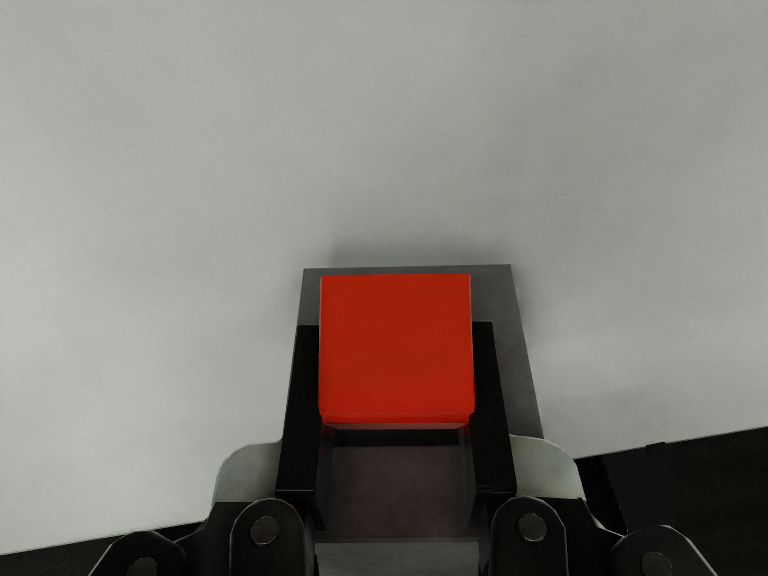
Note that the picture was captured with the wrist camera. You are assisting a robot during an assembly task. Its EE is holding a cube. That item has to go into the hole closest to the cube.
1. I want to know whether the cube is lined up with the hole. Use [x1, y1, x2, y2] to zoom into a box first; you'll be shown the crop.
[260, 190, 550, 480]
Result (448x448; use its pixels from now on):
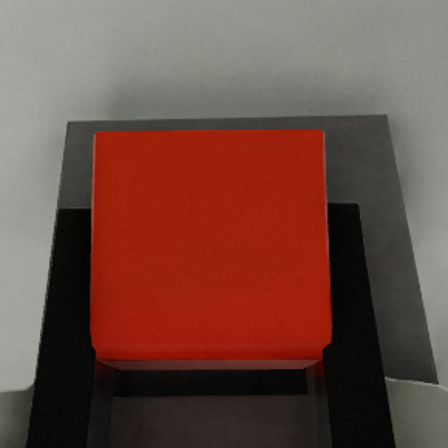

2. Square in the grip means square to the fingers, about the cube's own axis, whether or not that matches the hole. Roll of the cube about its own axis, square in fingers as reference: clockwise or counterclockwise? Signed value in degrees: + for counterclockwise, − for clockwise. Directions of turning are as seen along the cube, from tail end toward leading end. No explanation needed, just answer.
-0.2
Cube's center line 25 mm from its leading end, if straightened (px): (207, 172)

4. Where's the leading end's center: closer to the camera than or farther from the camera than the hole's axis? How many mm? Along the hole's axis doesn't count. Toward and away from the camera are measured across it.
Closer, 1 mm

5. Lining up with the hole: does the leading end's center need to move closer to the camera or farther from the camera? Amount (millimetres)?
Farther, 1 mm

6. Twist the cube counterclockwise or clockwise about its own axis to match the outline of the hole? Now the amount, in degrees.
Counterclockwise, 0.3 degrees
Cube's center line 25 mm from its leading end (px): (210, 246)

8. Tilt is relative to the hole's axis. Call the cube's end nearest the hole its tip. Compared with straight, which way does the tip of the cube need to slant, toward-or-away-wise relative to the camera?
Toward the camera

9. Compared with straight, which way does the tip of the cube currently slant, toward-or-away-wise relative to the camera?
Away from the camera
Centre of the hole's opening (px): (209, 294)
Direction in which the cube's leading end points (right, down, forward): [0.02, 0.27, 0.96]
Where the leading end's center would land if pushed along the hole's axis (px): (211, 298)
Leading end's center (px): (210, 273)
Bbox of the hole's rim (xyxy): [90, 206, 331, 397]
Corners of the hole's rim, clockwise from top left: (105, 210), (311, 206), (331, 394), (90, 397)
